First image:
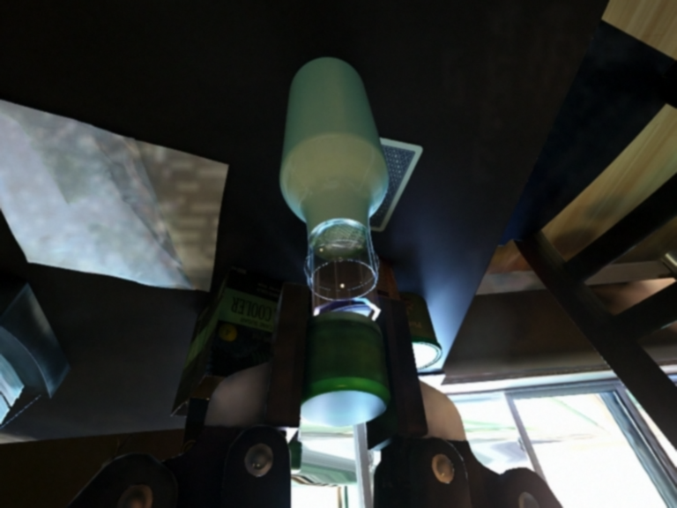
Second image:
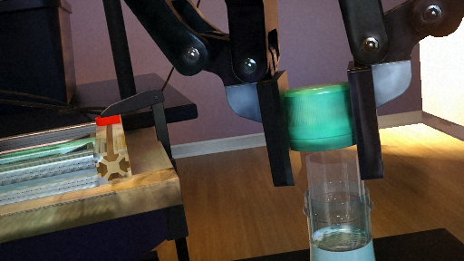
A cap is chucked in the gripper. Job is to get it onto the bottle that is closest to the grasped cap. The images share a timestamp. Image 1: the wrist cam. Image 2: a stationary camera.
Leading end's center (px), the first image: [337, 337]
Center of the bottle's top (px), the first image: [346, 316]
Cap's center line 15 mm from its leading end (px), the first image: [340, 387]
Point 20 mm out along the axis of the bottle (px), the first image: [351, 383]
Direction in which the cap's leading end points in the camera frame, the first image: [-0.05, -0.66, 0.74]
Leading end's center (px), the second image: [325, 144]
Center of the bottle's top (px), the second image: [333, 156]
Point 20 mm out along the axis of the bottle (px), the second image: [328, 101]
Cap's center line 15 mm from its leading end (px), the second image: [320, 102]
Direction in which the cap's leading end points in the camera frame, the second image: [0.14, 0.98, 0.12]
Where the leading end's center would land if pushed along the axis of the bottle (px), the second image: [326, 159]
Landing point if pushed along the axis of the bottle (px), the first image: [336, 320]
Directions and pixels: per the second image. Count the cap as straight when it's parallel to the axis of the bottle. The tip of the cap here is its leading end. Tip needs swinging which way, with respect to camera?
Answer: Away from the camera.
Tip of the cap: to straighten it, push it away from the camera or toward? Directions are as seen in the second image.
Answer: Away
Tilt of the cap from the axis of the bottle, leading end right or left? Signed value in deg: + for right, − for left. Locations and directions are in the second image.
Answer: 1
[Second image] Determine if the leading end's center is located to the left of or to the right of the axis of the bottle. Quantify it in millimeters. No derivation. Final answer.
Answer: Left, 2.4 mm
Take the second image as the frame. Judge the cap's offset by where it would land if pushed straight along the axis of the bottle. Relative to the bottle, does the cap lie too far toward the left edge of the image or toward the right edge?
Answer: It lies too far toward the left edge.
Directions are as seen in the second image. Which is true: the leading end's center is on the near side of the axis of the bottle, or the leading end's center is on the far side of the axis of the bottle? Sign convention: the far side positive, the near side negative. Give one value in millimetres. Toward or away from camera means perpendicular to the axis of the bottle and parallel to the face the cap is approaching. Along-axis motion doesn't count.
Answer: -2.8
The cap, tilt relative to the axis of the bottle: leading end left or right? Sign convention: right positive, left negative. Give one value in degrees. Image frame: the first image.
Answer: 0
